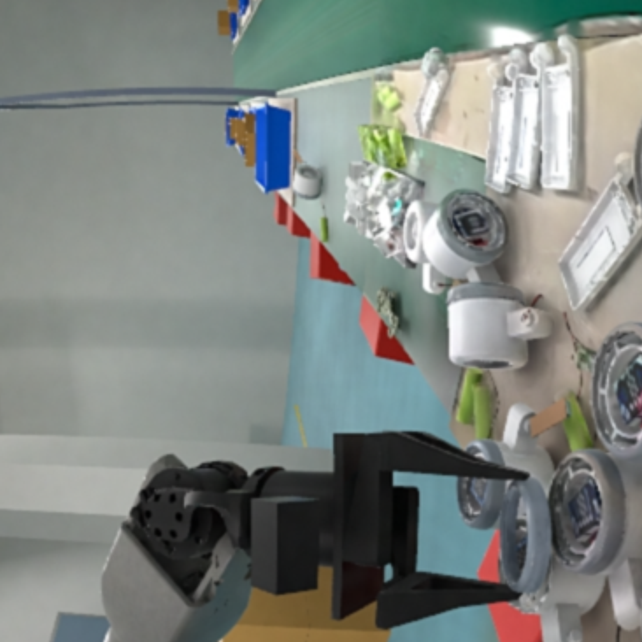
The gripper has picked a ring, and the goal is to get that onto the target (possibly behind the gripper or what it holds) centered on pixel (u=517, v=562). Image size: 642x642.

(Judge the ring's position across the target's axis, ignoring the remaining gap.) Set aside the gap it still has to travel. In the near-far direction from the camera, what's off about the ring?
It's too near the camera.

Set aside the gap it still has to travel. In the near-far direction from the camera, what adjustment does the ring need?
Move it farther from the camera.

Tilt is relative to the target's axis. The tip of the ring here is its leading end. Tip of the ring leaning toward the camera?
Yes

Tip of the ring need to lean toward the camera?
No

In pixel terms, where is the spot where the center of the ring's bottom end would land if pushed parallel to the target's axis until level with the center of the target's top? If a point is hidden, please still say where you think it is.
(544, 536)

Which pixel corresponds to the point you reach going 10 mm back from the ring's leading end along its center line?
(515, 535)

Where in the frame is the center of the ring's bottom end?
(532, 535)

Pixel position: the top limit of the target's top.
(519, 515)

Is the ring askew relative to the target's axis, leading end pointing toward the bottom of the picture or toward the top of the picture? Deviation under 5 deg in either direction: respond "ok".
ok

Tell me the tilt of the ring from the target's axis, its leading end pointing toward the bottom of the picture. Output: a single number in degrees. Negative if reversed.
-3

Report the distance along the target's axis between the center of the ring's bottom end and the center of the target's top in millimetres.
8.1 mm
